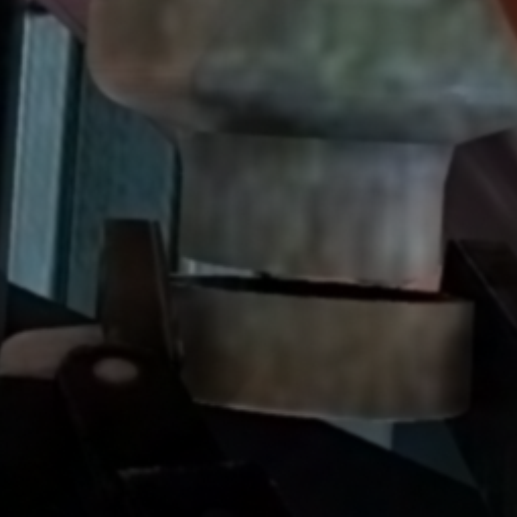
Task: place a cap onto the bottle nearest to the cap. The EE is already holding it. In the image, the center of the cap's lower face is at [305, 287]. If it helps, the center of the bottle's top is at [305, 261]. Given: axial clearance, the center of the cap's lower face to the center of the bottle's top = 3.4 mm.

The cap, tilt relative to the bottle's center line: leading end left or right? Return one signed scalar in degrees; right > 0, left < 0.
-1

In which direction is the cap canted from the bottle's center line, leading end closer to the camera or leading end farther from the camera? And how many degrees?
Farther, 4°

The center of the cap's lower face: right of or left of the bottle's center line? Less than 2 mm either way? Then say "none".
none

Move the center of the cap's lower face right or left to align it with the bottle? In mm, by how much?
Left, 0.1 mm

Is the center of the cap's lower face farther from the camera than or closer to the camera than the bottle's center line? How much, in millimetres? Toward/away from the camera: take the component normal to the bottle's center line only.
Can't tell exactly from this view: probably between 0.0 mm and 11.0 mm farther. I'd look again from closer, or from another side.
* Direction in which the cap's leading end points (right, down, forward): [0.06, -1.00, 0.06]
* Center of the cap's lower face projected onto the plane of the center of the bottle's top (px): [306, 259]
